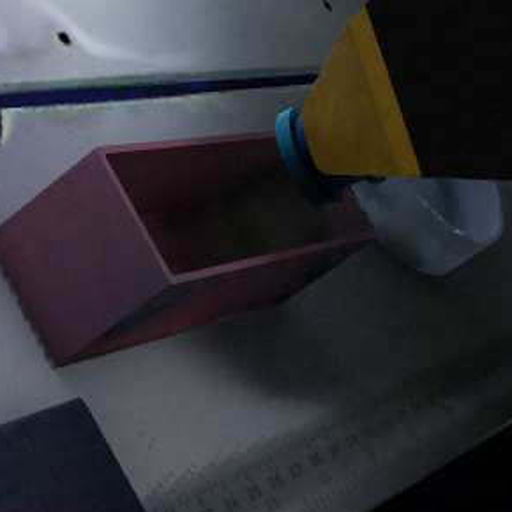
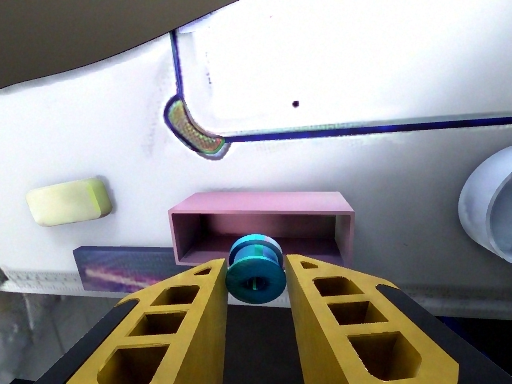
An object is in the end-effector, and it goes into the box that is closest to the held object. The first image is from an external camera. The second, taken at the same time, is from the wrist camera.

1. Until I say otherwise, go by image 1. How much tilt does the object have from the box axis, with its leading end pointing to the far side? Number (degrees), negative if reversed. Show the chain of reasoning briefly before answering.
Leading end at (303, 160)
10 mm back along its center line: (341, 143)
If it were straight, that would be at (336, 136)
The difference has a component of 1.8 px to the far side
At about 1.88 px/mm, that's 1.8 / 1.88 = 1.0 mm
Its tail end leans asin(1.0 / 10) = 6° that way, so its leading end points to the near side
Final answer: -6
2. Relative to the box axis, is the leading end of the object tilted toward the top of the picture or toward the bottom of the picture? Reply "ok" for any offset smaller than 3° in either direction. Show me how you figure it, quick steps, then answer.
Leading end at (303, 160)
10 mm back along its center line: (341, 143)
If it were straight, that would be at (336, 136)
The difference has a component of 8.3 px toward the bottom of the picture
At about 4.48 px/mm, that's 8.3 / 4.48 = 1.9 mm
Its tail end leans asin(1.9 / 10) = 11° that way, so its leading end points toward the top of the picture
Final answer: Up
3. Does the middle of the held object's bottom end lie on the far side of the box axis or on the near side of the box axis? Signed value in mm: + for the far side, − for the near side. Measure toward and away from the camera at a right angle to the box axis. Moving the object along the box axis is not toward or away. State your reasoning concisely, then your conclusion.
Image 1: leading end at (303, 160), box at (252, 196)
Image 2: leading end at (256, 256), box at (256, 240)
Let g be the gap along the axis, d the offset away from image 1's camera, and s the offset downward in image 1
s ≈ 0.6 mm
In image 1 it looks 14.1 mm out along the axis: 0.88 g + 0.48 d = 14.1
In image 2 it looks 2.0 mm across the axis (right is positive): 0.84 d + 0.54 s = 2.0
Solving: g = 14.9 mm, d = 2.0 mm
Final answer: 2.0
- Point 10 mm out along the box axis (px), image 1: (283, 172)
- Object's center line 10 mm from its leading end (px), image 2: (255, 272)
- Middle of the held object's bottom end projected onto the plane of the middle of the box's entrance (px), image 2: (260, 240)
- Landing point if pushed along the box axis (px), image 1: (256, 195)
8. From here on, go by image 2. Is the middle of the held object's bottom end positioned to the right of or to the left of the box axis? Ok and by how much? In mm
2.0 mm right
